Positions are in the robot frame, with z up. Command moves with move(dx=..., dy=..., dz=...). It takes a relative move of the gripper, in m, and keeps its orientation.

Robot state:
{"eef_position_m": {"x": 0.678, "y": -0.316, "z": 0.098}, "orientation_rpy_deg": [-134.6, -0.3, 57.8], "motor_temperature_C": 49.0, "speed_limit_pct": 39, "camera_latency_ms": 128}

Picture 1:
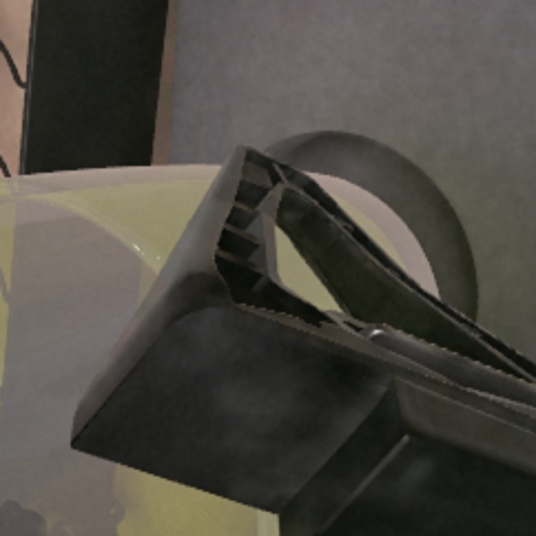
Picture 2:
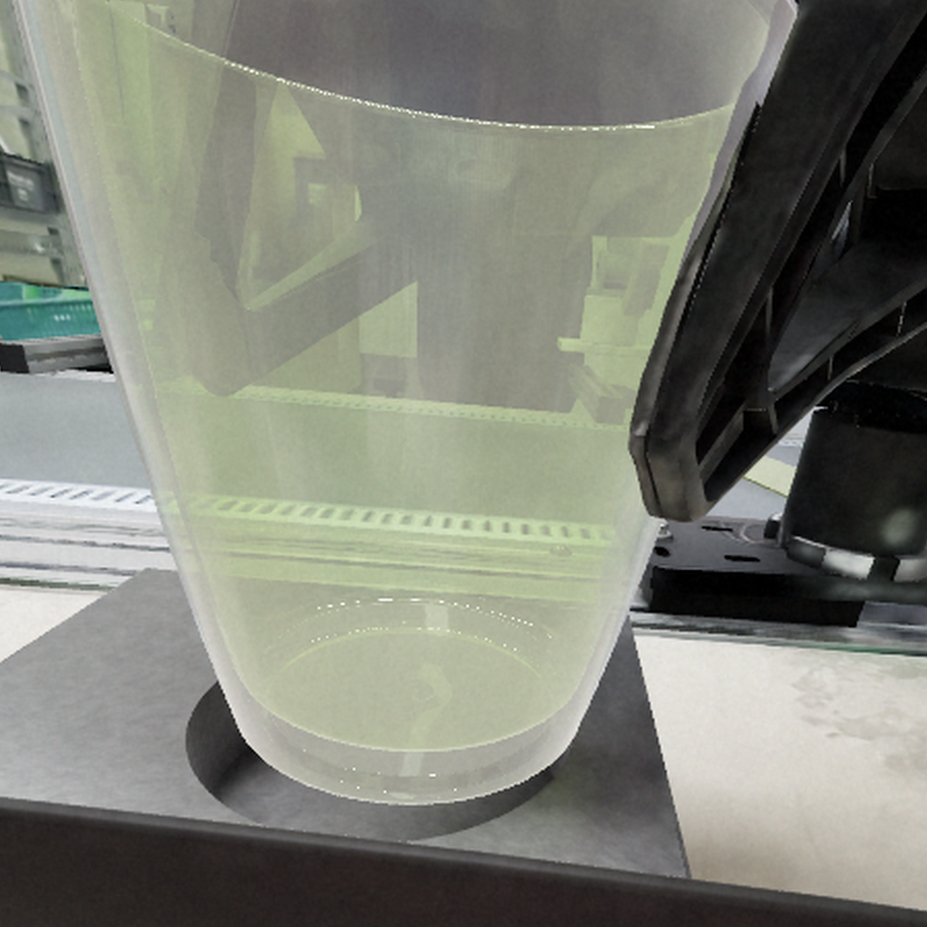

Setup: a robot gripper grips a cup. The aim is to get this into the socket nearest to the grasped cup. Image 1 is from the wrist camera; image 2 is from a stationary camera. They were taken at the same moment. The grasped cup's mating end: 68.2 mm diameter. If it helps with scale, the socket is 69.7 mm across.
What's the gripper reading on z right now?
0.098
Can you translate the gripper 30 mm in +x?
move(dx=0.030, dy=0.000, dz=0.000)
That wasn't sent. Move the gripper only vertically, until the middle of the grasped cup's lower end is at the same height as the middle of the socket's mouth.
move(dx=0.000, dy=0.000, dz=-0.004)
